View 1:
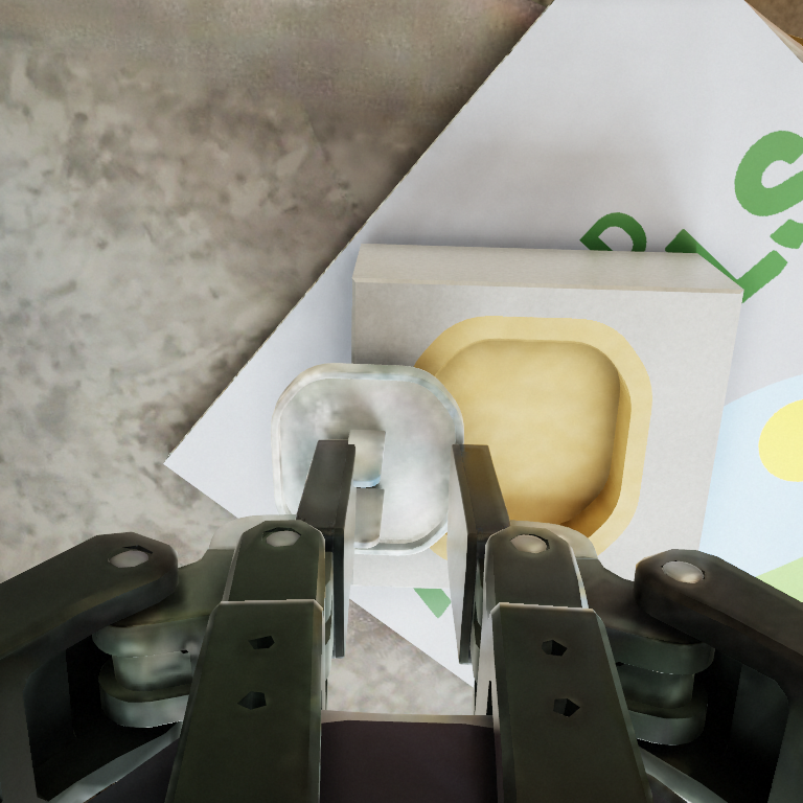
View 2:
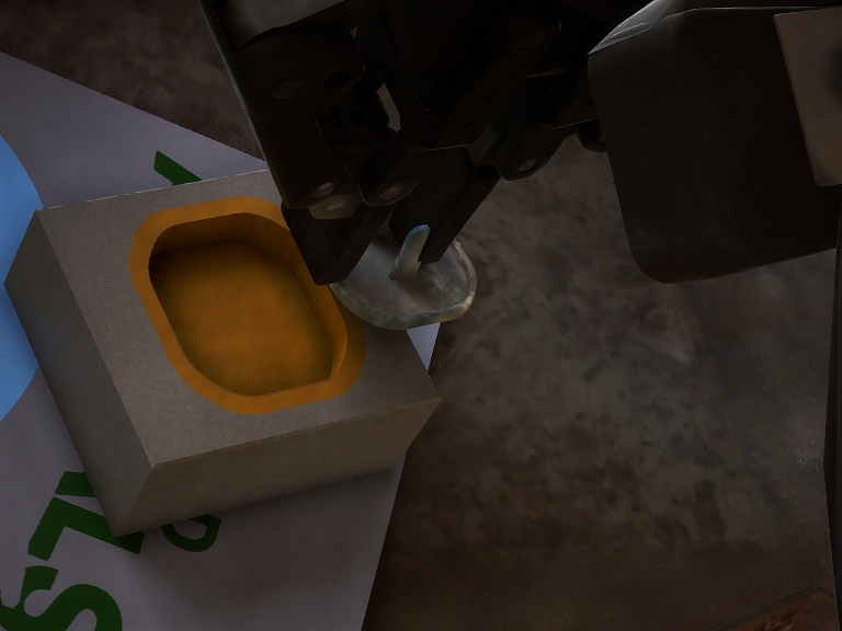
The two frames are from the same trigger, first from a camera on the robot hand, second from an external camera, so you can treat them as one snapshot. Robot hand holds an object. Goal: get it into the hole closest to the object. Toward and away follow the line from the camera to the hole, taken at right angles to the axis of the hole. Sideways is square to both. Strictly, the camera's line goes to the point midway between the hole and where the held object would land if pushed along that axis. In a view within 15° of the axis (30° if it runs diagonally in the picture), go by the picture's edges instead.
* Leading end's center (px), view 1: (368, 458)
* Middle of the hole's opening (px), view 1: (523, 449)
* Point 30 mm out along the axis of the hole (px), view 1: (543, 528)
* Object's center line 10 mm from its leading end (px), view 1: (364, 490)
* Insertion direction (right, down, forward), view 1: [0.02, -0.37, 0.93]
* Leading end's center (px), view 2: (386, 259)
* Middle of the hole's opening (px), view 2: (248, 302)
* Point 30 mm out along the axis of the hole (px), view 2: (293, 222)
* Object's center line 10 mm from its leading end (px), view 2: (400, 228)
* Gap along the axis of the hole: 10.6 mm
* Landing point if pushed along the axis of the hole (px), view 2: (369, 286)
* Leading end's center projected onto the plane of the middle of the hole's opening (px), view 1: (370, 434)
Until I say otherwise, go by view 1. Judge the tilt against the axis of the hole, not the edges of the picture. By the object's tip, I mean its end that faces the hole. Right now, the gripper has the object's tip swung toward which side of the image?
Right
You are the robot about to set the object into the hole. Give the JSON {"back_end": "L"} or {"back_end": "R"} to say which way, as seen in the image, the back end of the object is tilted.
{"back_end": "L"}
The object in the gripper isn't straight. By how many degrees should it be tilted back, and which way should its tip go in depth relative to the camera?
8°, tip away from the camera
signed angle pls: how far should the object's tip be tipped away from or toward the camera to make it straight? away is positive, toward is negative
+8°
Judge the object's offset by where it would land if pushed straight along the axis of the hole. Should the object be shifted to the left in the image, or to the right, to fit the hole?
It should be shifted to the right.
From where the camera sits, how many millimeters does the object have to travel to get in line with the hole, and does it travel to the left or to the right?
29.2 mm, to the right
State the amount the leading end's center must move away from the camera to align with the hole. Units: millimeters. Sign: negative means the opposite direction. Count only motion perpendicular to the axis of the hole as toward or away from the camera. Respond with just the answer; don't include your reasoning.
5.6
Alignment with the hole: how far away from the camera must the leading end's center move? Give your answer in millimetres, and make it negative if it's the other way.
5.6
